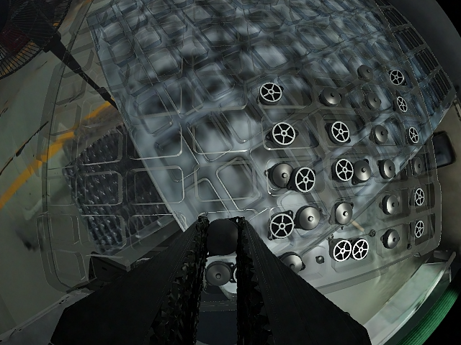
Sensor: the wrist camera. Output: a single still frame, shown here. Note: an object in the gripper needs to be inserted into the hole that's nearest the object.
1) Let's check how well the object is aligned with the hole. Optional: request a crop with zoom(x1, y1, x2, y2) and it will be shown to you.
zoom(160, 160, 300, 300)
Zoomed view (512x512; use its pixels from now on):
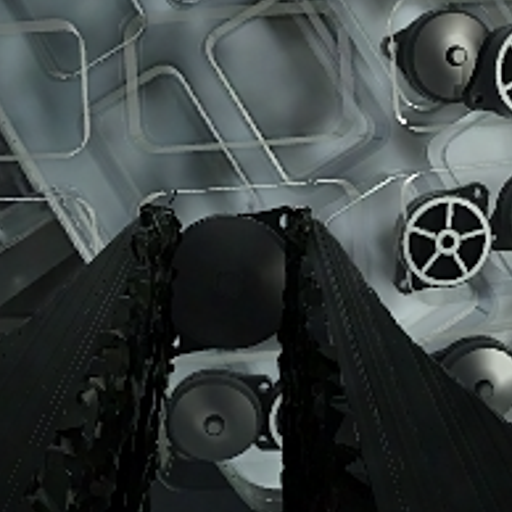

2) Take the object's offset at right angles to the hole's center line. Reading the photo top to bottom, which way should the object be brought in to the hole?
Toward the bottom

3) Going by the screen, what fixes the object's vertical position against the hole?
Bring it lower

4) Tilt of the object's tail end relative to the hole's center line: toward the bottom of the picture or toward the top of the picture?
up

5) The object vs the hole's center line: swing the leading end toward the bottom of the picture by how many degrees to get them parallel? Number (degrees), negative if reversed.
-8
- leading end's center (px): (229, 280)
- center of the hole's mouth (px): (252, 257)
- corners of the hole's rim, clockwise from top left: (131, 192), (362, 176), (371, 316), (143, 333)
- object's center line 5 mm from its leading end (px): (229, 283)
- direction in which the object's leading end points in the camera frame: [-0.04, 0.26, 0.97]
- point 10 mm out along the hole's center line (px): (253, 267)

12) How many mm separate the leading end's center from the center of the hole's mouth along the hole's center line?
Unclear from nearly end-on: about 20 to 35 mm. A look from the side would help.
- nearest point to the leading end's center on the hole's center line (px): (257, 294)
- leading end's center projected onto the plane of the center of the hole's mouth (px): (231, 246)
